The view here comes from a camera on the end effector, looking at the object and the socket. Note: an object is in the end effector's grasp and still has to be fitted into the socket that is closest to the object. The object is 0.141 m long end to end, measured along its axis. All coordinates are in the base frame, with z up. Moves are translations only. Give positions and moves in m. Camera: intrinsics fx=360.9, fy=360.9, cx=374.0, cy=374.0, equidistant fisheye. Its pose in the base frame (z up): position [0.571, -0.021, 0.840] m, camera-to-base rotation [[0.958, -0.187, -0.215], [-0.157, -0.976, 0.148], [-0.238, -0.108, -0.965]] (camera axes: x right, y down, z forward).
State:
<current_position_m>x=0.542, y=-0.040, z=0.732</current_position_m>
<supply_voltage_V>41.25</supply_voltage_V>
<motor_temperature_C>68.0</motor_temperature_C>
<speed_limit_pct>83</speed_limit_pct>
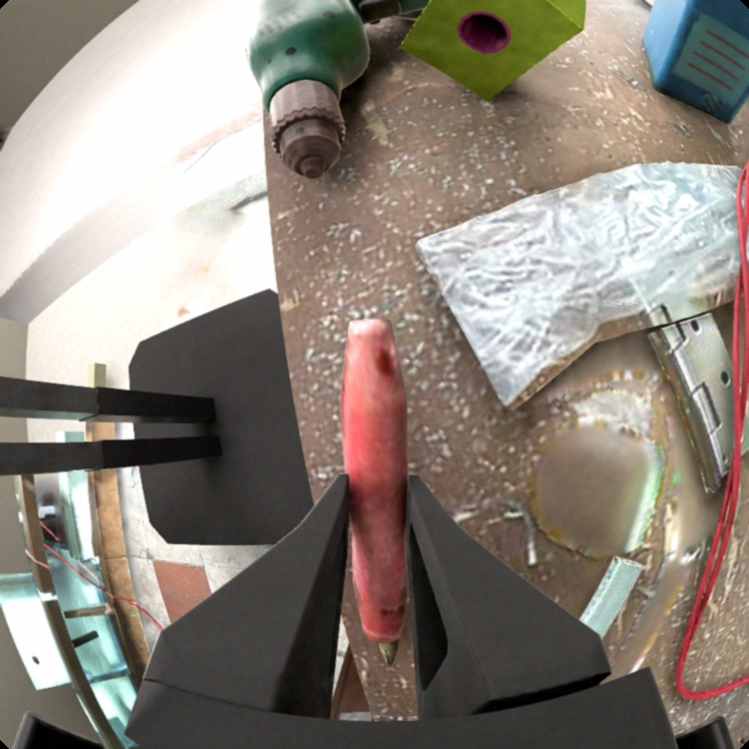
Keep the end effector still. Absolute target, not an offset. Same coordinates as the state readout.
x=0.542, y=-0.040, z=0.732

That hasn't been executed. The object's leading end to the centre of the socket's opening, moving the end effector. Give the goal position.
x=0.616, y=0.085, z=0.738
